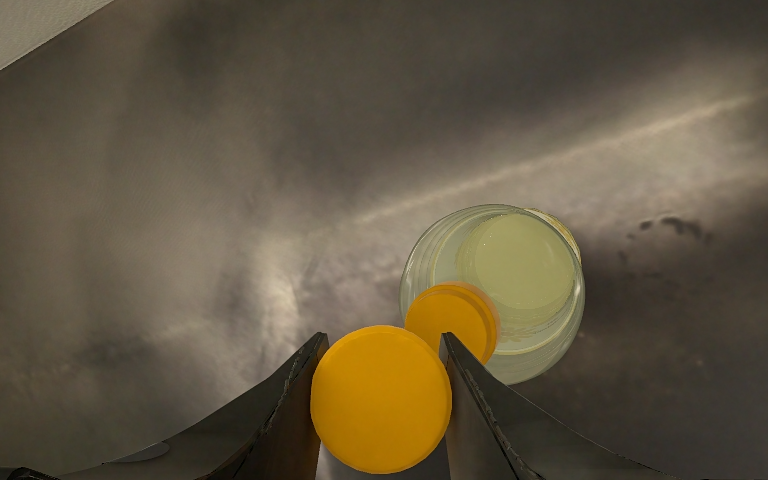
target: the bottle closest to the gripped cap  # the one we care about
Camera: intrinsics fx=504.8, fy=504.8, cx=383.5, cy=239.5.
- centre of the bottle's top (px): (444, 335)
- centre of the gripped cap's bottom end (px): (382, 390)
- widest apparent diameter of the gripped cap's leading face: 133 px
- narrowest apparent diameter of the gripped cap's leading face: 127 px
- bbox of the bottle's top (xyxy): [403, 294, 486, 377]
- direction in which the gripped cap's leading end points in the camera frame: [0.03, 0.15, 0.99]
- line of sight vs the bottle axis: 19 deg
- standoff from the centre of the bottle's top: 36.1 mm
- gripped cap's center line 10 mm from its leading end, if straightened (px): (367, 403)
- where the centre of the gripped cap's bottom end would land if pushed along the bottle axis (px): (421, 353)

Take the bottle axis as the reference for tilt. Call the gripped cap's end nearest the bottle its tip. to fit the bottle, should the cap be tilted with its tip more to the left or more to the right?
right

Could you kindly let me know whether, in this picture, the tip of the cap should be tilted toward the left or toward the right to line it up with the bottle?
The tip should be tilted toward the right.

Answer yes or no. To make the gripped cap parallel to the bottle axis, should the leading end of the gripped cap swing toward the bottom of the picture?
no

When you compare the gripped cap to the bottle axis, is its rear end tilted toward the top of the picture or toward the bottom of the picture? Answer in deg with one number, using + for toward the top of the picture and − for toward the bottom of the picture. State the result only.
12

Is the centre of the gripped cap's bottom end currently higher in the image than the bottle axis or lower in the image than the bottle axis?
lower

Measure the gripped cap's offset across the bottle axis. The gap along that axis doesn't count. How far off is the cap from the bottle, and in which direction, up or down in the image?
6.4 mm down

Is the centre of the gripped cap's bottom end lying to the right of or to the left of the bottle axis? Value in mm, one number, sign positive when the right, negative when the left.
-7.3
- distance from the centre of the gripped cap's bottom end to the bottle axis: 9.7 mm
